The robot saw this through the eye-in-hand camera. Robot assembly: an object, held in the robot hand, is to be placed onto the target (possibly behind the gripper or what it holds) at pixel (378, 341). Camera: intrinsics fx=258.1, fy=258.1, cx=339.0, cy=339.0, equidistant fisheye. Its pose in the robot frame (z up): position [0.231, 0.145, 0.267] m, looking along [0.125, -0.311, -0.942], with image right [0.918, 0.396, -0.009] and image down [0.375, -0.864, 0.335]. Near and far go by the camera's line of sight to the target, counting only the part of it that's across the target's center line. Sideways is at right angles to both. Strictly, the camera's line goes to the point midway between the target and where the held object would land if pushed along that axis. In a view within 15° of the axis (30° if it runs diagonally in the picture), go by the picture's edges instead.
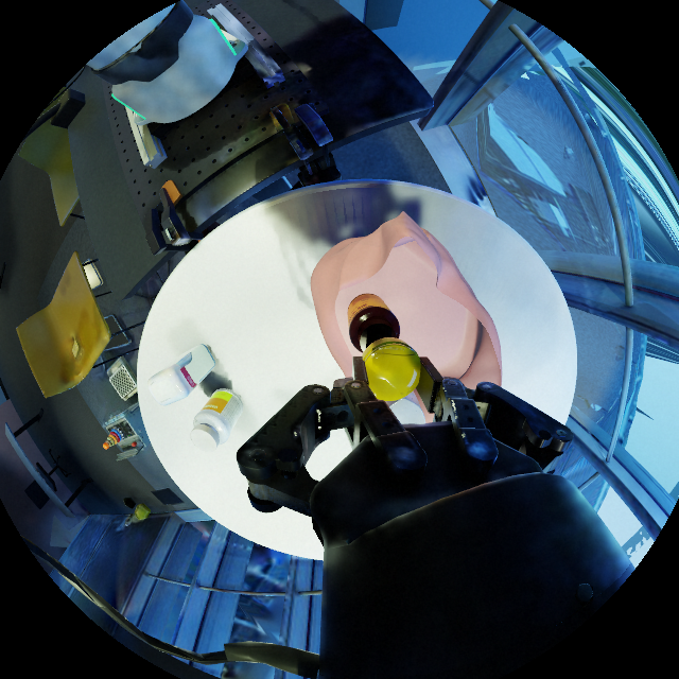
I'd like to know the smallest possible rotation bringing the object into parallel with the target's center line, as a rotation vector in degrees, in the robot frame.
[4, 1, 0]
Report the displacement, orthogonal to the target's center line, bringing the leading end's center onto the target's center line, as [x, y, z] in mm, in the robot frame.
[-0.5, 0.4, 0.0]
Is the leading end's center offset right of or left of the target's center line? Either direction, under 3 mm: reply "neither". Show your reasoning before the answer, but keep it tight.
Leading end at (388, 366), target at (378, 341)
Gap along the axis ≈ 47.6 mm
Pushed straight on, it lands at (378, 341)
Its miss has a component of 0.1 px right
Scale that way ≈ 1.18 px/mm
Offset = 0.1 / 1.18 = 0.1 mm
Answer: neither
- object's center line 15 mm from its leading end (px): (392, 374)
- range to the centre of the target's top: 21.9 cm
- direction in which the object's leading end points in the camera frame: [-0.01, -0.27, 0.96]
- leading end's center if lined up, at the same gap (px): (387, 365)
